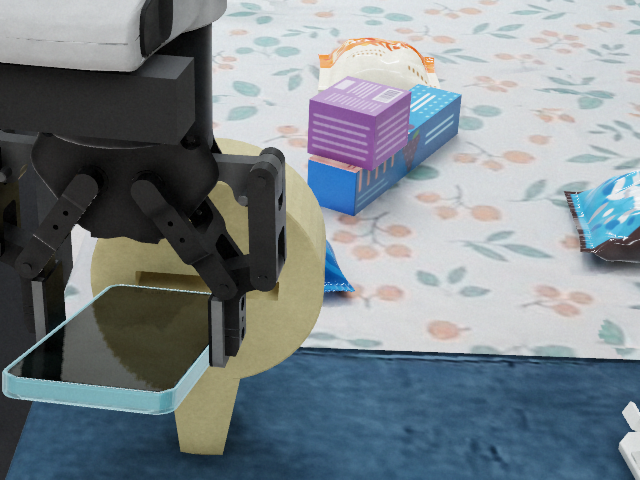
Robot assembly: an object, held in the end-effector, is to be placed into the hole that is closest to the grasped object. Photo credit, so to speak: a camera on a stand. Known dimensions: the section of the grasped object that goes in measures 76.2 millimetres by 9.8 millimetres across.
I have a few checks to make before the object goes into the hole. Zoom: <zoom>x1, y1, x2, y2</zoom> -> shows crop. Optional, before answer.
<zoom>0, 90, 390, 480</zoom>
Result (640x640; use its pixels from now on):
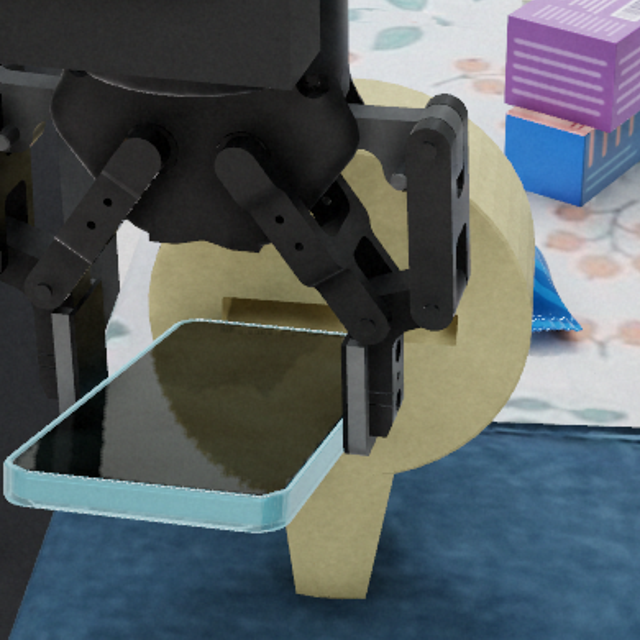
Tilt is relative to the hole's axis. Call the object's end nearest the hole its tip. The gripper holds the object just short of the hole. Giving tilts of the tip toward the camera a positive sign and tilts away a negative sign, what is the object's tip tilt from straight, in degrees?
-13.8°
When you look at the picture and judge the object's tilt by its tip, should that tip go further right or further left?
The tip should go further left.
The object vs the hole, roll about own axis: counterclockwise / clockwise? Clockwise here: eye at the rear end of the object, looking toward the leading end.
Counterclockwise
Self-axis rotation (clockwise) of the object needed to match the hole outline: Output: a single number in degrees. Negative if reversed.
2.2
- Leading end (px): (294, 341)
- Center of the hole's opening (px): (339, 321)
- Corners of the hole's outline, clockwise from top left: (222, 296), (458, 314), (456, 346), (222, 328)
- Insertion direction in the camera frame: [0.02, -0.48, 0.88]
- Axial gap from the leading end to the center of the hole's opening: 14.2 mm
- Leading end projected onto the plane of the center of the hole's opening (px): (300, 319)
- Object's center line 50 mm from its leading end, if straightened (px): (274, 427)
